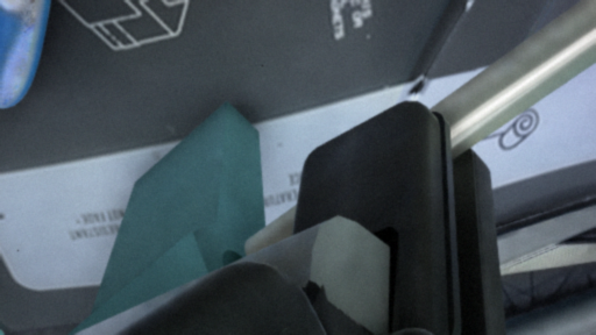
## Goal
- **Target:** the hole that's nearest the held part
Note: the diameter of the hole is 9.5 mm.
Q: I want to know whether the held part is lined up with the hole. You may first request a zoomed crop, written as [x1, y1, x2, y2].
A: [180, 210, 300, 330]
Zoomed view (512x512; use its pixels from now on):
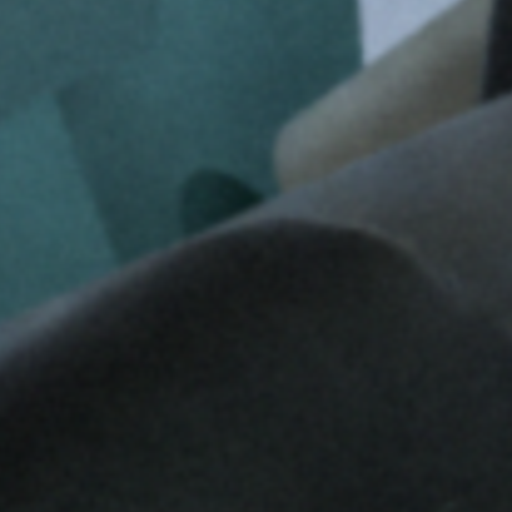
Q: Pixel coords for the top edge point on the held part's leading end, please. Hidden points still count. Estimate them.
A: [271, 133]
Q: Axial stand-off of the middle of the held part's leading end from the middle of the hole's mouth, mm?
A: 3.2 mm
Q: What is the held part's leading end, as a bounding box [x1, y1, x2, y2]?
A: [259, 130, 400, 312]
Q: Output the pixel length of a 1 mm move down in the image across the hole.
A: 26.5
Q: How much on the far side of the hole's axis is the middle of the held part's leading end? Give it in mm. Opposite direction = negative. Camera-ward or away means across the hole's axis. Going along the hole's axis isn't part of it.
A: 0.4
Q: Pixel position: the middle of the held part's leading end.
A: [331, 220]
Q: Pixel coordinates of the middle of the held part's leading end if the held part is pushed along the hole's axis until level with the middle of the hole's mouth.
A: [269, 268]
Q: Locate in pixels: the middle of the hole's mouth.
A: [267, 272]
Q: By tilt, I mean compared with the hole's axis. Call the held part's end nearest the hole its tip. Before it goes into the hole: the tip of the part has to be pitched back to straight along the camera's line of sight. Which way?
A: Toward the lens
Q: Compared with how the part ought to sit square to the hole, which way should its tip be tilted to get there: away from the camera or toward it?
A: Toward it
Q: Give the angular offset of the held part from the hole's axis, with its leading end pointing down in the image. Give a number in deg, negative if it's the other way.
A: -3
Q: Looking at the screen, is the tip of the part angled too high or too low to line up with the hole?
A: Too high
